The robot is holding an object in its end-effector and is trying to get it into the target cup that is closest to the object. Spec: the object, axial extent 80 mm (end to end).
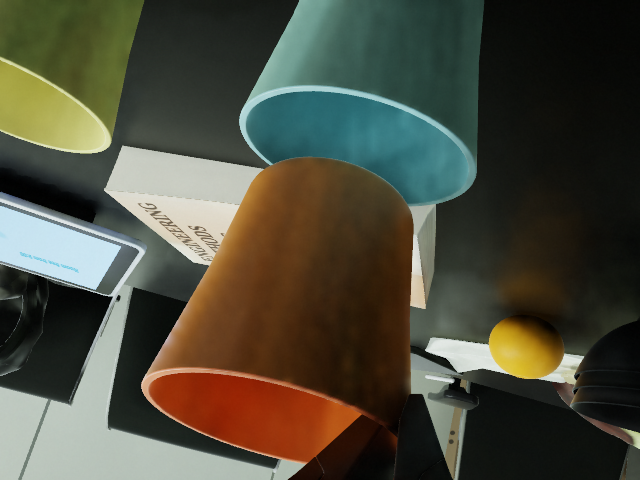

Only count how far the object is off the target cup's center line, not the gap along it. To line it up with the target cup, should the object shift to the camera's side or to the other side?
the camera's side
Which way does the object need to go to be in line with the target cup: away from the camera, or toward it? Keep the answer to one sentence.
It needs to go toward the camera.
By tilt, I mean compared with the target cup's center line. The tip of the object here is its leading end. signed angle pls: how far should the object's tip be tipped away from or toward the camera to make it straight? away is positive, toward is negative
-16°
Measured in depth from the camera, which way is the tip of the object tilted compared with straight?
Away from the camera
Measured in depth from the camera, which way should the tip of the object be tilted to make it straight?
Toward the camera
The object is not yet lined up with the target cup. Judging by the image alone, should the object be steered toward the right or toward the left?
Toward the right
